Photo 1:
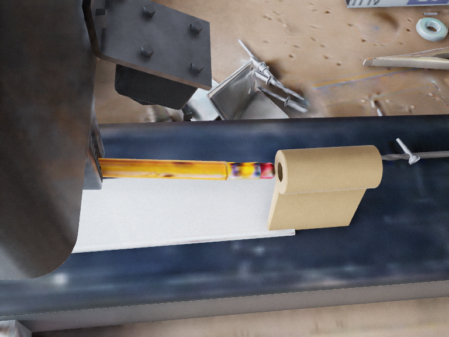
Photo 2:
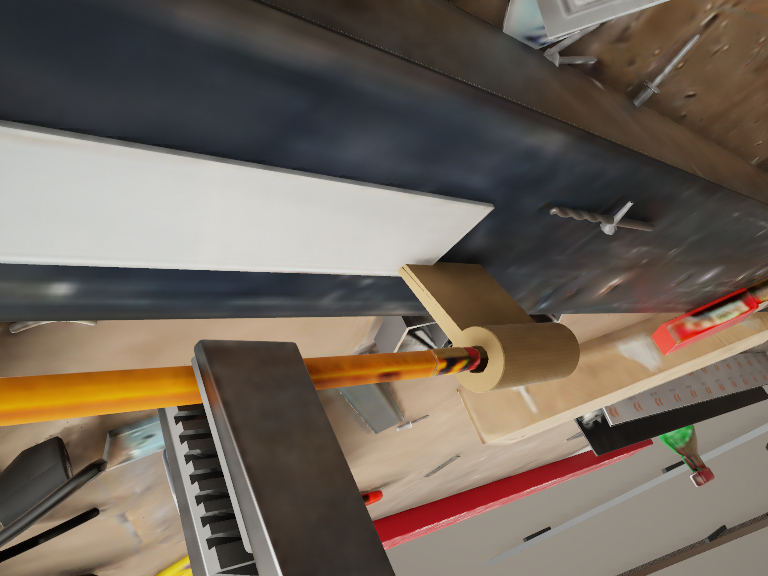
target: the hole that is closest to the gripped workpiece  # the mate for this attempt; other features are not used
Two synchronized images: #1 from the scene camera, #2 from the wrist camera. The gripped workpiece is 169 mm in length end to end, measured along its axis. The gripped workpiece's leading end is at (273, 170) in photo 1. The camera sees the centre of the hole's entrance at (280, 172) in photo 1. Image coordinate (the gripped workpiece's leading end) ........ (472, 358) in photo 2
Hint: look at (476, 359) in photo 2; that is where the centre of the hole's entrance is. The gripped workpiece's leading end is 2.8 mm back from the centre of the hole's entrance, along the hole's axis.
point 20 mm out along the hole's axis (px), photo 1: (238, 174)
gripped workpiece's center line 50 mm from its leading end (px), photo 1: (167, 169)
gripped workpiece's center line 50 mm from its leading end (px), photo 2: (362, 368)
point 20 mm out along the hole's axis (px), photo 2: (434, 364)
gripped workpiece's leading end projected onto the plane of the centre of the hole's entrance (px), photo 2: (478, 357)
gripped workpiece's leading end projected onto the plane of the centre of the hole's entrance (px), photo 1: (279, 170)
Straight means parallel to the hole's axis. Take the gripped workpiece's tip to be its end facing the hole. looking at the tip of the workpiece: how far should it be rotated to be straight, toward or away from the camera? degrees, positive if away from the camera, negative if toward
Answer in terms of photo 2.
-4°
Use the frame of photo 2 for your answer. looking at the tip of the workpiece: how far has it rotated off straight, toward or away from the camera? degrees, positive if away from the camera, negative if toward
+4°
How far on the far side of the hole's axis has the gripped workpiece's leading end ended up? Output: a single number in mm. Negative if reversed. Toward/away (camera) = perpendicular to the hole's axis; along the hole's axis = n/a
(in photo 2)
-1
